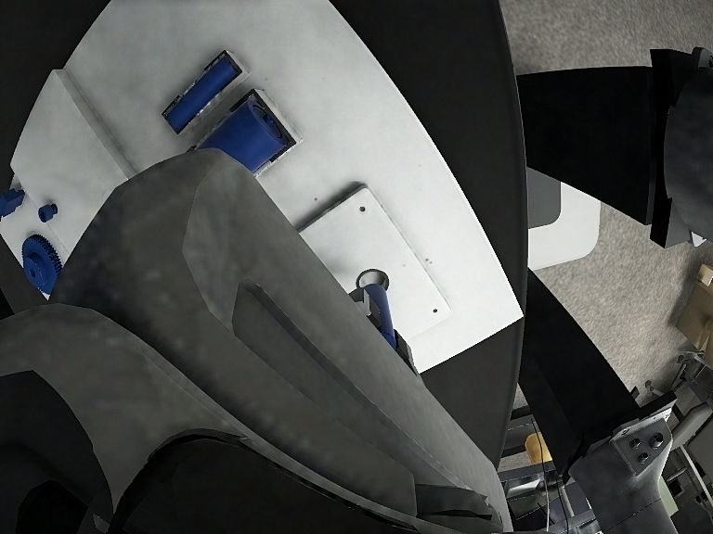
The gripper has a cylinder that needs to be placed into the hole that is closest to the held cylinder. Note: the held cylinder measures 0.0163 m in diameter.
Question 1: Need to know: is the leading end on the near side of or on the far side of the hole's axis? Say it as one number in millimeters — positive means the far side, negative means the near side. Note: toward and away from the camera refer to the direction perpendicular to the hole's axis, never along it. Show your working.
Leading end at [372, 295], hole at [372, 283]
Gap along the axis ≈ 21.9 mm
Pushed straight in, it lands at [371, 277]
Its miss has a component of 6.2 px to the near side
Scale that way ≈ 1.32 px/mm
Offset = 6.2 / 1.32 = 4.7 mm
So: -4.7

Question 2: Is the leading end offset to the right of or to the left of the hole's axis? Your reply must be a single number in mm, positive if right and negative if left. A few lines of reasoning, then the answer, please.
Leading end at [372, 295], hole at [372, 283]
Gap along the axis ≈ 21.9 mm
Pushed straight in, it lands at [371, 277]
Its miss has a component of 0.8 px left
Scale that way ≈ 1.53 px/mm
Offset = 0.8 / 1.53 = 0.5 mm
So: -0.5
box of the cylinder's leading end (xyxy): [359, 283, 386, 307]
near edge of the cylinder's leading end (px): [371, 283]
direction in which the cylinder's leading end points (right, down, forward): [-0.01, -0.39, 0.92]
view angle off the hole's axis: 31°
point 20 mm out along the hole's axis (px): [374, 300]
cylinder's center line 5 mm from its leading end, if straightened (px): [373, 300]
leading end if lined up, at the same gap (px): [374, 301]
